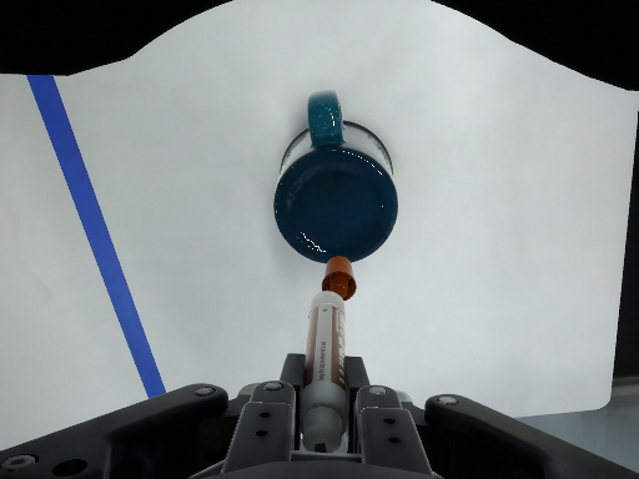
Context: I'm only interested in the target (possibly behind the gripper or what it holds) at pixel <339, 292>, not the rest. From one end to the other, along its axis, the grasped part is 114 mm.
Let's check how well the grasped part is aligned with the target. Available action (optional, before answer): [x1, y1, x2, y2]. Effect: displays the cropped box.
[250, 250, 380, 380]
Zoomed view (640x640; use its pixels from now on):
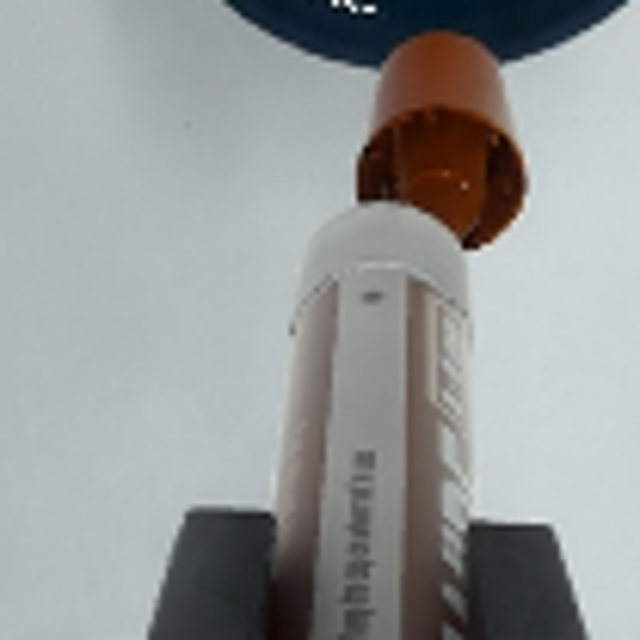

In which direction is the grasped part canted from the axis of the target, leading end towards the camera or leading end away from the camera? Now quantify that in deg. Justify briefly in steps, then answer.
Leading end at (383, 281)
50 mm back along its center line: (373, 526)
If it were straight, that would be at (369, 595)
The difference has a component of 65.9 px towards the camera
At about 9.73 px/mm, that's 65.9 / 9.73 = 6.8 mm
Its tail end leans asin(6.8 / 50) = 8° that way, so its leading end points away from the camera
Final answer: Away, 8°

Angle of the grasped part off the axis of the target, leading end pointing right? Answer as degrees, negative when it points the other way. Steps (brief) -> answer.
Leading end at (383, 281)
50 mm back along its center line: (373, 526)
If it were straight, that would be at (369, 595)
The difference has a component of 2.2 px right
At about 12.09 px/mm, that's 2.2 / 12.09 = 0.2 mm
Its tail end leans asin(0.2 / 50) = 0° that way
Final answer: 0

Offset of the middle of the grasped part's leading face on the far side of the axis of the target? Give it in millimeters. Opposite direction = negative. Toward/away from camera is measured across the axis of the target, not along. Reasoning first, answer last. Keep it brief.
Leading end at (383, 281), target at (441, 208)
Gap along the axis ≈ 10.3 mm
Pushed straight on, it lands at (385, 231)
Its miss has a component of 24.3 px away from the camera
Scale that way ≈ 8.12 px/mm
Offset = 24.3 / 8.12 = 3.0 mm
Final answer: 3.0

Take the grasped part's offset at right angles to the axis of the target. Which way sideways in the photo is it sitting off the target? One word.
left

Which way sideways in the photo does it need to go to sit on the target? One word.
right

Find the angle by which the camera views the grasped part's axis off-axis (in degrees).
24°

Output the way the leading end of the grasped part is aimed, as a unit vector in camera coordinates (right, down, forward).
[0.03, -0.27, 0.96]

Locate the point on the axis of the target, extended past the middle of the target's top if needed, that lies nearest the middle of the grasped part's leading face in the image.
(441, 258)
